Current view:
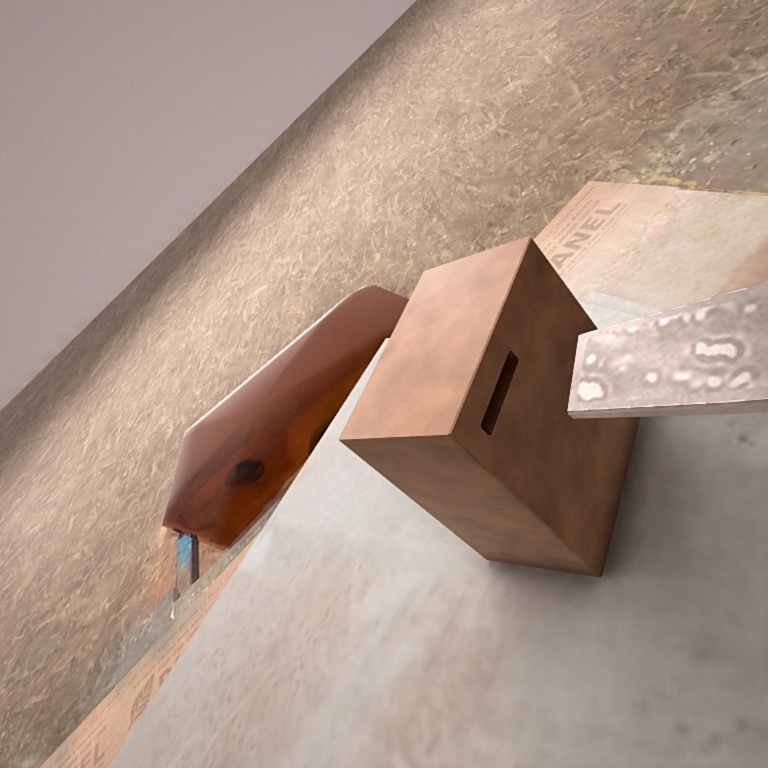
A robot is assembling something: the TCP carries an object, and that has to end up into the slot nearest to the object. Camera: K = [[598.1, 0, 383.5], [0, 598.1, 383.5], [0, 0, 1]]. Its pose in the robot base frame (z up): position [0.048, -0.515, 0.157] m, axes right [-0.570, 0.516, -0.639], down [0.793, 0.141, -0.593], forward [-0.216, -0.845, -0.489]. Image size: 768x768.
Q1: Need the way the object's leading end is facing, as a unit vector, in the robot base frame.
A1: [0.33, -0.94, -0.01]

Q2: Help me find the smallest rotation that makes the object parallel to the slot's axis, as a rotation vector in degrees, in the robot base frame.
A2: [-1, 0, -2]

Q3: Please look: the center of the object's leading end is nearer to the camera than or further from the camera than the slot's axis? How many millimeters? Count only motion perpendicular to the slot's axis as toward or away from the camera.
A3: Further, 1.7 mm

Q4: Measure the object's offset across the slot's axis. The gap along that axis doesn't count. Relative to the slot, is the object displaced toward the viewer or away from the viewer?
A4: Away from the viewer

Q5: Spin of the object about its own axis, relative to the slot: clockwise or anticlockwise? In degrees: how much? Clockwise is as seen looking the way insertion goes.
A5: Anticlockwise, 10 degrees

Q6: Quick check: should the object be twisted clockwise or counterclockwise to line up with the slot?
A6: clockwise

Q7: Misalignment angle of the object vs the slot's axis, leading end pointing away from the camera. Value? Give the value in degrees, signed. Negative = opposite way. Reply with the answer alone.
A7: -1

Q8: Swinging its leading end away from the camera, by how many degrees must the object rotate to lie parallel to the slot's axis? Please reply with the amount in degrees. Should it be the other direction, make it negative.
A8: 1

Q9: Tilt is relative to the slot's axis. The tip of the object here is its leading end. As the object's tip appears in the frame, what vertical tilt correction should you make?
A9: Tip tilted up

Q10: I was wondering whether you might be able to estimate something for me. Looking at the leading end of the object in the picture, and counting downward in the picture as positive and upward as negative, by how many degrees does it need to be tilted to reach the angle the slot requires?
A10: -2°

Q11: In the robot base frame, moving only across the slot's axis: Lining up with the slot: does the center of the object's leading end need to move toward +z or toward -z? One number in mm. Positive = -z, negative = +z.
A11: -0.2

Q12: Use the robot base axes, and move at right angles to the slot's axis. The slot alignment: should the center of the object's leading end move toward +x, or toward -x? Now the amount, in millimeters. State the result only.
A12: +x, 2.3 mm
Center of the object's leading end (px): (576, 375)
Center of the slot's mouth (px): (500, 391)
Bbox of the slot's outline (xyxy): [479, 348, 519, 437]
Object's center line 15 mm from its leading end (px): (646, 363)
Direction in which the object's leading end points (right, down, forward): [-0.67, 0.14, 0.73]
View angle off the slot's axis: 53 degrees
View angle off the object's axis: 61 degrees
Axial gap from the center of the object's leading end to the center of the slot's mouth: 19.1 mm
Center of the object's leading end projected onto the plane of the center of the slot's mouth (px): (504, 384)
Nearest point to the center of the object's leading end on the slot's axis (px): (573, 383)
